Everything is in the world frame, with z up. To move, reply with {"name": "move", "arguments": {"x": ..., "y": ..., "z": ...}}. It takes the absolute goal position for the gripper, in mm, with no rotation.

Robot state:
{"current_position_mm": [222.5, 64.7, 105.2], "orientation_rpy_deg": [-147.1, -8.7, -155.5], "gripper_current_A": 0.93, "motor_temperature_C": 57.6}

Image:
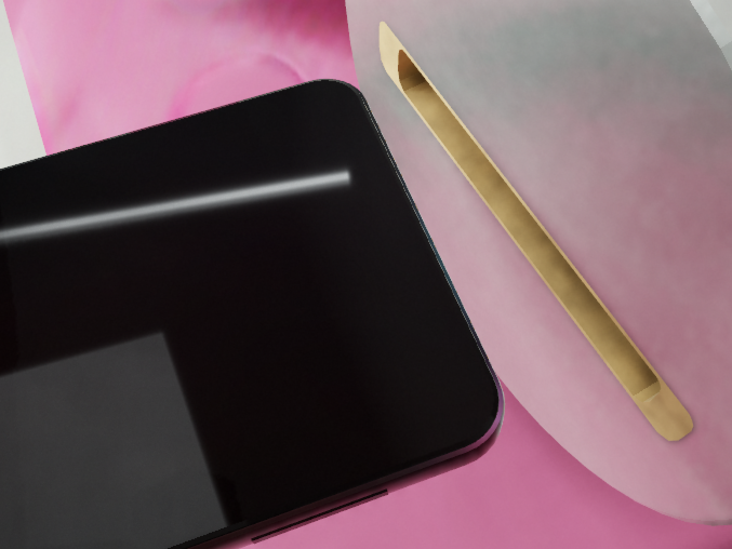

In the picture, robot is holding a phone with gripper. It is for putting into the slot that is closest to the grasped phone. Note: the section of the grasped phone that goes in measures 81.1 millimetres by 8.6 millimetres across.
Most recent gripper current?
0.93 A
